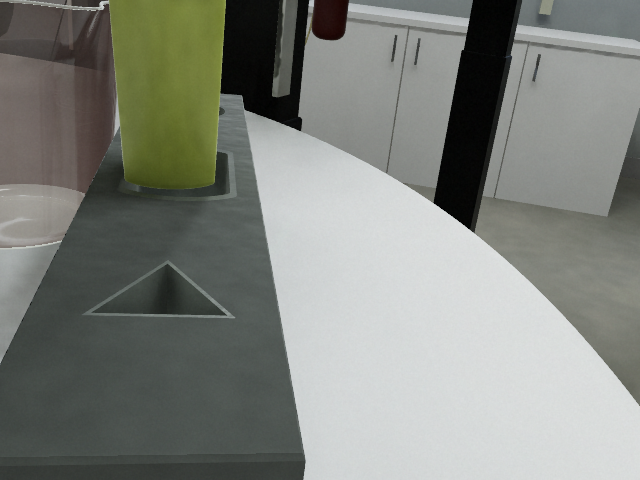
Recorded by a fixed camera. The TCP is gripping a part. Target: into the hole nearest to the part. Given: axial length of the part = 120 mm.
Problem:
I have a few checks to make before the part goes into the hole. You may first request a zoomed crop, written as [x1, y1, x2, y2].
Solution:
[0, 0, 300, 300]
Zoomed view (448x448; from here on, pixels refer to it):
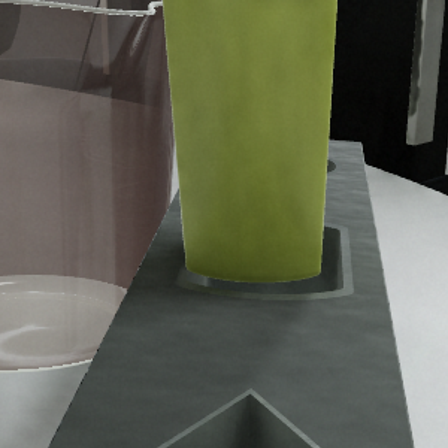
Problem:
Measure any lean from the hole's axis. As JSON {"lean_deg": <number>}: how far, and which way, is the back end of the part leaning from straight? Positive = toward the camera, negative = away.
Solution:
{"lean_deg": 2}
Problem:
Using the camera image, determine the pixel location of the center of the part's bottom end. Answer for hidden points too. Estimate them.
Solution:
(257, 250)
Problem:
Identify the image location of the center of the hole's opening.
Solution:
(270, 252)
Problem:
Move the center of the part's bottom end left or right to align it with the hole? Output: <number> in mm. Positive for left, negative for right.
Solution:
-2.3
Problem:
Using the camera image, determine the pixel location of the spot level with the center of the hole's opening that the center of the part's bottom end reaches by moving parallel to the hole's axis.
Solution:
(257, 257)
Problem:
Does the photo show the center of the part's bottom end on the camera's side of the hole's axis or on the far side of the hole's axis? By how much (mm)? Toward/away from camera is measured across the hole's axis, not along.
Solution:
camera's side, 2.9 mm
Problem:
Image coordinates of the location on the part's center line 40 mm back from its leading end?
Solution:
(256, 16)
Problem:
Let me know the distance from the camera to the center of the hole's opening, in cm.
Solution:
18.7 cm
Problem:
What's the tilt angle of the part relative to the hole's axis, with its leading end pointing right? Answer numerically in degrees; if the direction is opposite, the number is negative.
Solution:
1
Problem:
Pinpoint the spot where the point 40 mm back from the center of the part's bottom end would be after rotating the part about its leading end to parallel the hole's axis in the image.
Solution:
(262, 16)
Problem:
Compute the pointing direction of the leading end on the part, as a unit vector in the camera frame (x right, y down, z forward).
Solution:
[-0.09, 0.90, 0.43]
